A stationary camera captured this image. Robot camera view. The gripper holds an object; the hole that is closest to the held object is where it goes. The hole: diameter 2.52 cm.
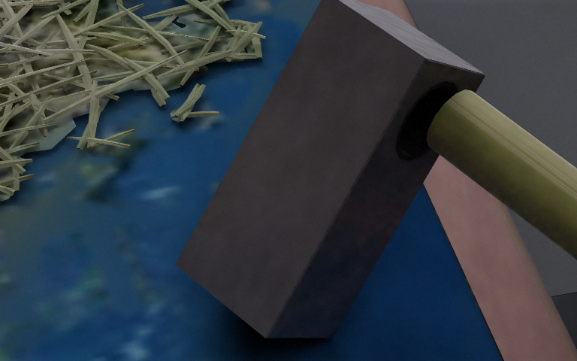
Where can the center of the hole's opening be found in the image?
[427, 121]
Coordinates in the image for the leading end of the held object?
[450, 118]
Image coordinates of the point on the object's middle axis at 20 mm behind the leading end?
[498, 155]
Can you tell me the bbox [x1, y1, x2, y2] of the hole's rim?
[399, 86, 454, 155]
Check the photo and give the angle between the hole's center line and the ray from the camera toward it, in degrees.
63.7
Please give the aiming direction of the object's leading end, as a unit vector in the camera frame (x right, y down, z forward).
[-0.69, -0.57, 0.45]
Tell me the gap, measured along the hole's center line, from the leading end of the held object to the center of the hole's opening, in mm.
3.9
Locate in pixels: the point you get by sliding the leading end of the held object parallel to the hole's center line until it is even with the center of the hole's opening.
[441, 112]
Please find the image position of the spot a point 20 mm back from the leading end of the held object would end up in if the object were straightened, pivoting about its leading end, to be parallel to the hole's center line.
[499, 152]
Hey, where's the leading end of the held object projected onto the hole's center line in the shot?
[436, 127]
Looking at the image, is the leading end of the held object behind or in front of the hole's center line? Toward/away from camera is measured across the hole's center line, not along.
Behind
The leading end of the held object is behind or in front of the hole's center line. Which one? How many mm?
4.4 mm behind
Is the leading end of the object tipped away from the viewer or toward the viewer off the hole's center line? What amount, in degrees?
1.9° toward
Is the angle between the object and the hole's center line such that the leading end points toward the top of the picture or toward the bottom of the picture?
Up
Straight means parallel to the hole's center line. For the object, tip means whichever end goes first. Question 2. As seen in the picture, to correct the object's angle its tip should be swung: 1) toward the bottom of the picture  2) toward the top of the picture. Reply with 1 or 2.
1
